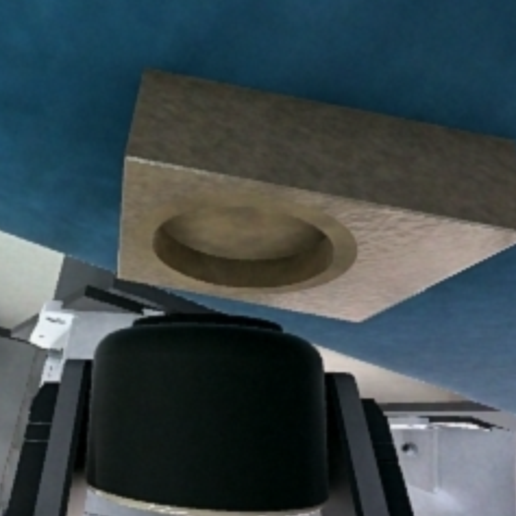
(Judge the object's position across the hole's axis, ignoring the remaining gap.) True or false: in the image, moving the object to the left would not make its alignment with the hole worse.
False

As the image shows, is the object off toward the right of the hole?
No

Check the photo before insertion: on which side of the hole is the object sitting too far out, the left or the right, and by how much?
The left, 7.8 mm

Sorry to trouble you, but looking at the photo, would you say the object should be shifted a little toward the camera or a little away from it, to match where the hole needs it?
away

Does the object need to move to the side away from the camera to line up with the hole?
Yes

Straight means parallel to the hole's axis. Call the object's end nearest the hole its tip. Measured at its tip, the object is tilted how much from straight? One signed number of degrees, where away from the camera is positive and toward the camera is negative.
-8°

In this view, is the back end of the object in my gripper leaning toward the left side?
No

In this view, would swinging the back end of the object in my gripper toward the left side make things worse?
No

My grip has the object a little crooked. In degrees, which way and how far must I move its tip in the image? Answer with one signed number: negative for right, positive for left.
-5°
